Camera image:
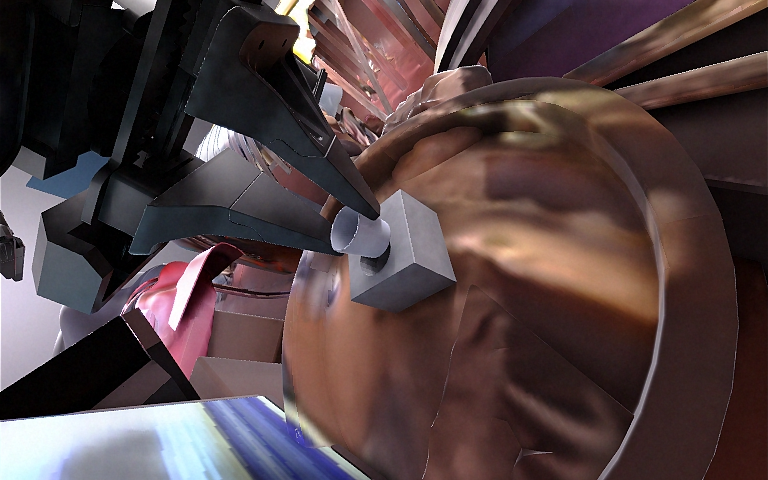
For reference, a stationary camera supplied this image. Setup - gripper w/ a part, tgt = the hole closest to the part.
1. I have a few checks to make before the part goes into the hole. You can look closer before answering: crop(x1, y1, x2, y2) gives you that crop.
crop(320, 200, 430, 310)
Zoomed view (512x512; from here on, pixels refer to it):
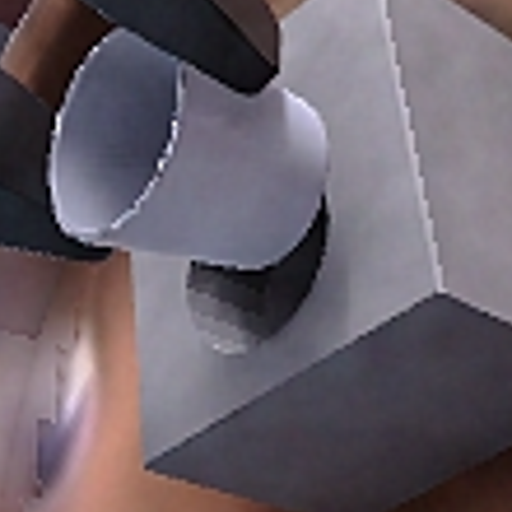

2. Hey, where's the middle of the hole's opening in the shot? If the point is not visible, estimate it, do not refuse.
(254, 252)

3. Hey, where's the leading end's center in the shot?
(270, 183)

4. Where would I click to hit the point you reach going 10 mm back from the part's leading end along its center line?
(192, 156)

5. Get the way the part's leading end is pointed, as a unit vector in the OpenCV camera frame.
[0.74, 0.26, 0.61]

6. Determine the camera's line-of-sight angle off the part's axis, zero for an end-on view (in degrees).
53

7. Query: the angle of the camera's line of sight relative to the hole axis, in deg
52

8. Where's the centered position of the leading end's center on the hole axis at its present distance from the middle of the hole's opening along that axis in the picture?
(218, 236)

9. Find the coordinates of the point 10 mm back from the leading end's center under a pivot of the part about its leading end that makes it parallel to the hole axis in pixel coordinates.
(196, 147)

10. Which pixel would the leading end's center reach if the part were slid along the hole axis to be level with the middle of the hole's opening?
(306, 201)

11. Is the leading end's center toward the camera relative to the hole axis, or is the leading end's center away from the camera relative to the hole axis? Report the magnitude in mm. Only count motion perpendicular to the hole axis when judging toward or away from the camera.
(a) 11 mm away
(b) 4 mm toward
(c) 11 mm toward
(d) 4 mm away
b

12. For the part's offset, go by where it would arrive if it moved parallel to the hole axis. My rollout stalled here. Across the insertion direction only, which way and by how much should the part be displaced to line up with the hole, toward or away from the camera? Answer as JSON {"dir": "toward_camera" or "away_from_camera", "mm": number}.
{"dir": "away_from_camera", "mm": 4}

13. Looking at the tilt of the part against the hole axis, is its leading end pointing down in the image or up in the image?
Up

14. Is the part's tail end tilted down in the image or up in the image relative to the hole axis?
Down
